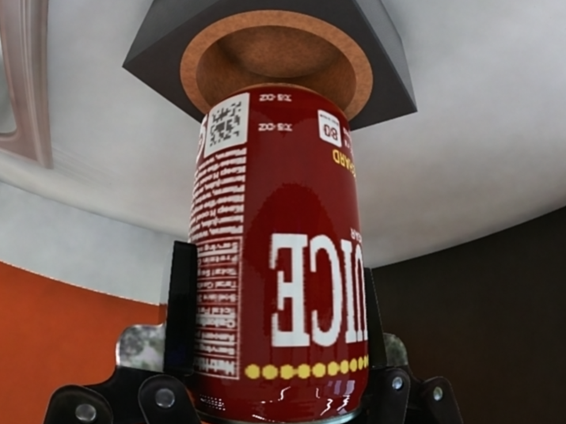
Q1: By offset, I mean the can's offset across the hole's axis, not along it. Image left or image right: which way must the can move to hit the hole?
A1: Image left
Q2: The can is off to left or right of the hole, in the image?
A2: Right
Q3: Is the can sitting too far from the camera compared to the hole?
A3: Yes
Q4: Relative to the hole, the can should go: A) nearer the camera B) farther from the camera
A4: A
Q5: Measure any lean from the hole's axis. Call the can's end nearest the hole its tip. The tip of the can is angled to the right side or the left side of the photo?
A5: It is angled to the left side.
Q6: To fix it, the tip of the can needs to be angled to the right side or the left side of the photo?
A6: It needs to be angled to the right side.
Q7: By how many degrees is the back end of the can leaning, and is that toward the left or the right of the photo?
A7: 4°, toward the right.
